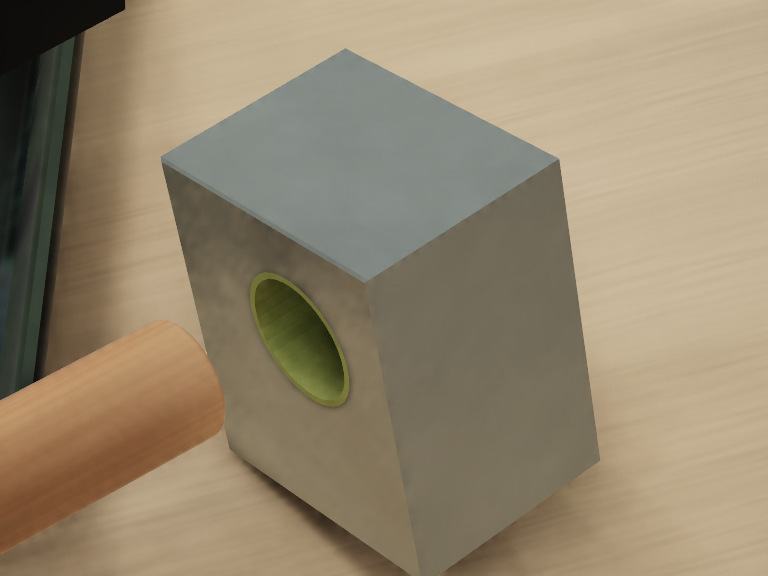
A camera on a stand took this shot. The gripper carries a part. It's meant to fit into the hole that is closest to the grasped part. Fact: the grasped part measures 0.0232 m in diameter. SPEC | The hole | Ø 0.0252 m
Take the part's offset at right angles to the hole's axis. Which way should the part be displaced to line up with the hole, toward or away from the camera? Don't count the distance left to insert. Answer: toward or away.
toward
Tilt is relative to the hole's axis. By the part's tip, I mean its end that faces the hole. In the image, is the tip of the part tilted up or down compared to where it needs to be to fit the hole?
down
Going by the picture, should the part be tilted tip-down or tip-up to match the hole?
tip-up
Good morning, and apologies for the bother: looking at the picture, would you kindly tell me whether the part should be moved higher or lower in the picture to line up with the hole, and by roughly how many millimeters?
Lower, by 5.2 mm
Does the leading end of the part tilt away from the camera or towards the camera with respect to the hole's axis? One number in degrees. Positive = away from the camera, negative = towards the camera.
+3.5
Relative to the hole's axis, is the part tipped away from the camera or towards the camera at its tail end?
towards
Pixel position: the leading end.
(188, 375)
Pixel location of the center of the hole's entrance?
(298, 339)
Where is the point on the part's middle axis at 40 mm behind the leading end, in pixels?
(3, 475)
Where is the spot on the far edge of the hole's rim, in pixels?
(274, 355)
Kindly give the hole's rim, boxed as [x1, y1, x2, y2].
[255, 279, 344, 399]
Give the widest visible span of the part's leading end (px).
130 px
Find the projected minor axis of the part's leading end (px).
57 px
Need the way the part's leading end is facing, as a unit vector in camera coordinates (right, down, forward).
[0.76, -0.41, 0.50]
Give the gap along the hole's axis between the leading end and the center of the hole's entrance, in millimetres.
21.6 mm
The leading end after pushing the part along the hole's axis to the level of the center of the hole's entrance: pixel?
(281, 317)
